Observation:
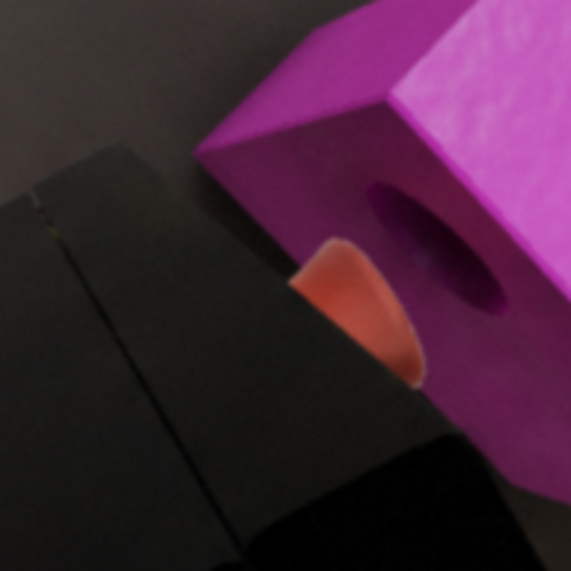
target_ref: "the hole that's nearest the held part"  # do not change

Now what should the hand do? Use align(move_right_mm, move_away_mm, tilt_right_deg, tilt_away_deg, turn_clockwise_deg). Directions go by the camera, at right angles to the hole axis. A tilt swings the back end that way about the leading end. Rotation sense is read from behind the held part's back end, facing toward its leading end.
align(-0.1, -3.5, 16, 2, 0)
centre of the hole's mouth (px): [435, 249]
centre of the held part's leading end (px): [381, 309]
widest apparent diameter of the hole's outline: 191 px
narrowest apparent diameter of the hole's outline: 49 px
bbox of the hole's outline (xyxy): [365, 180, 508, 315]
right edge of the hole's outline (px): [506, 314]
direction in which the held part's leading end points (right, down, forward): [0.83, -0.50, 0.24]
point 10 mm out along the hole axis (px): [364, 325]
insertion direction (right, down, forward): [0.66, -0.71, 0.22]
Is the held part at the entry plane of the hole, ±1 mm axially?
no
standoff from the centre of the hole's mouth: 7.1 mm
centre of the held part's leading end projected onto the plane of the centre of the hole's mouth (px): [430, 256]
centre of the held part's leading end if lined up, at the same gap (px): [385, 303]
